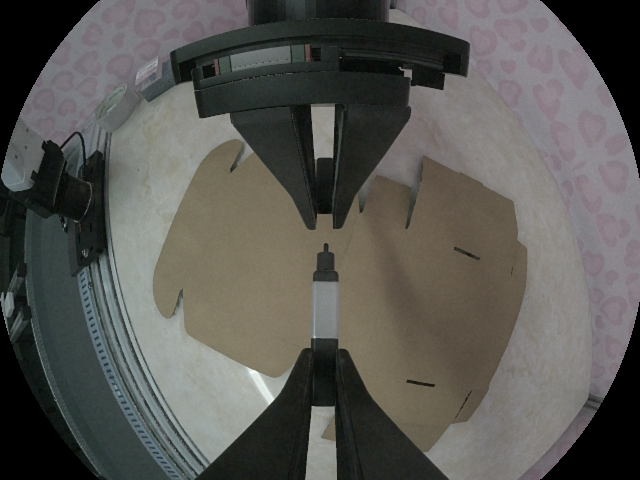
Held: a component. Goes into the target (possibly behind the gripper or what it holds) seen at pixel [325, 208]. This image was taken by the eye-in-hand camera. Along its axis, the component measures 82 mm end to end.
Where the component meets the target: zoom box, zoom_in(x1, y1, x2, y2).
zoom_in(220, 140, 400, 320)
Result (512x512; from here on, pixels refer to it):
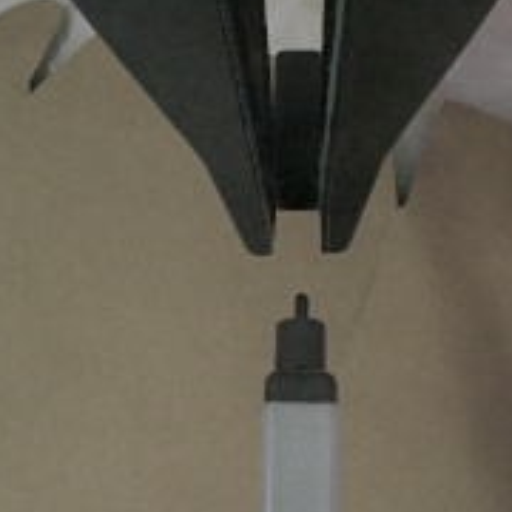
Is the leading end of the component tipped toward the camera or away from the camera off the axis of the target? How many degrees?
Toward, 1°
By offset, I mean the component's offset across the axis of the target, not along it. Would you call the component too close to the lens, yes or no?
Yes
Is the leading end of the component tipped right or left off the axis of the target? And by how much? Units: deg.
0°
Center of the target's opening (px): x=298, y=194
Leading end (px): x=301, y=293
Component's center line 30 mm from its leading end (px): x=299, y=451
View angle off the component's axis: 65°
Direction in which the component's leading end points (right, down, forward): [0.02, -0.90, 0.44]
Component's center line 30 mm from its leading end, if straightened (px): x=300, y=450
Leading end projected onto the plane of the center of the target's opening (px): x=302, y=175
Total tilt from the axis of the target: 1°
